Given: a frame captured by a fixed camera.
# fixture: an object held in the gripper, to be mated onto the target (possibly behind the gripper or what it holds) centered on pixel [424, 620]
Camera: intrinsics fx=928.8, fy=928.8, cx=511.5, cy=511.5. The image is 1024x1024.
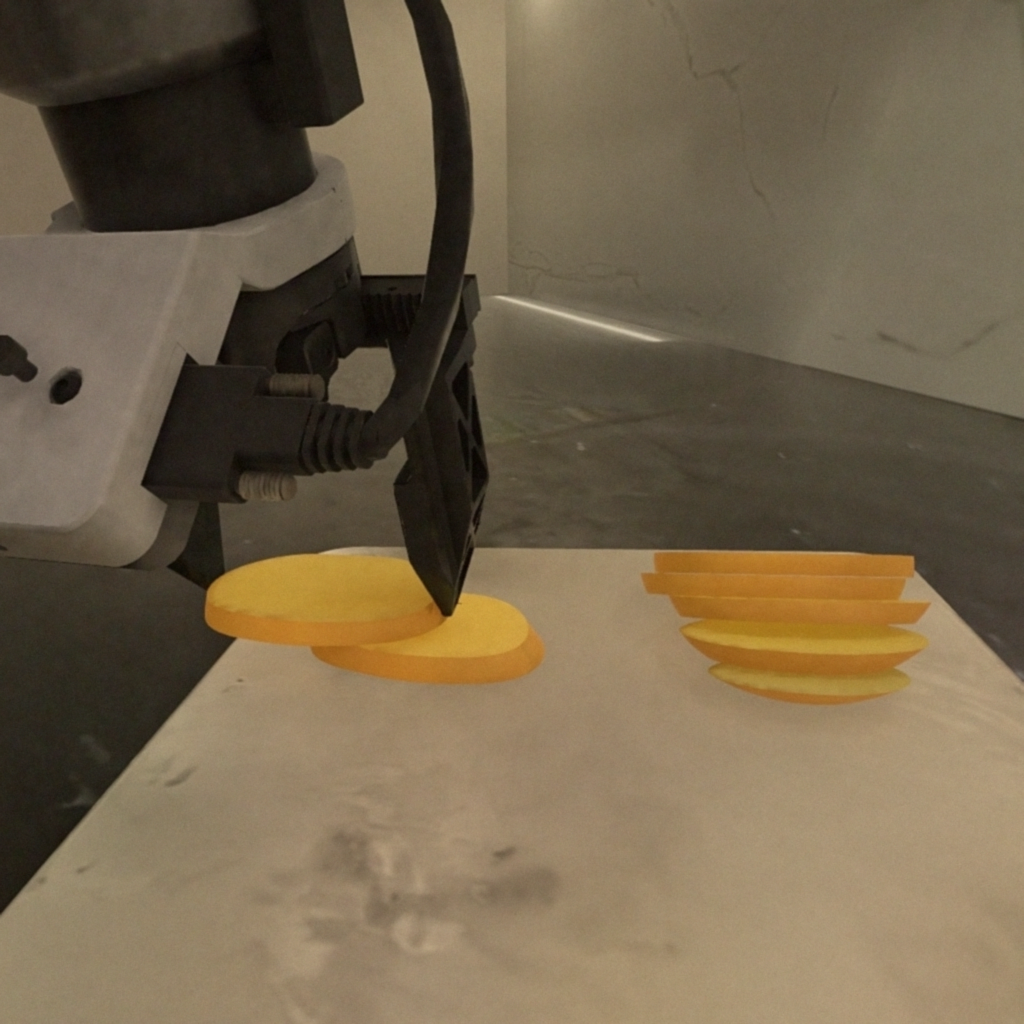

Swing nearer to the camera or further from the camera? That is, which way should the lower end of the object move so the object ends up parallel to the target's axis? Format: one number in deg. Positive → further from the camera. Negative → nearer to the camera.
-1
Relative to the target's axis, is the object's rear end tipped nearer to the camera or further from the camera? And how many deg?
1° nearer
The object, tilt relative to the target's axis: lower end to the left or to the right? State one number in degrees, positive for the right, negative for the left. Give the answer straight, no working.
1
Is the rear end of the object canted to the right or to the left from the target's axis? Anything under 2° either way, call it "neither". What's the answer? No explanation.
neither
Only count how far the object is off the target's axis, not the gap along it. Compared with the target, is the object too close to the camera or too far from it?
Too far
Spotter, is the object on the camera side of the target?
No
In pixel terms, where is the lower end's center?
[330, 605]
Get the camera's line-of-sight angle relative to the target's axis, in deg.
67
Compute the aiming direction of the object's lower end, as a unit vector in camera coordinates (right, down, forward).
[0.03, 0.95, 0.31]
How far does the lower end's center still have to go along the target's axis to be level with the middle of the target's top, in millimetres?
1 mm
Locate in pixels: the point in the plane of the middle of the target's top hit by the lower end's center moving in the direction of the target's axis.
[330, 608]
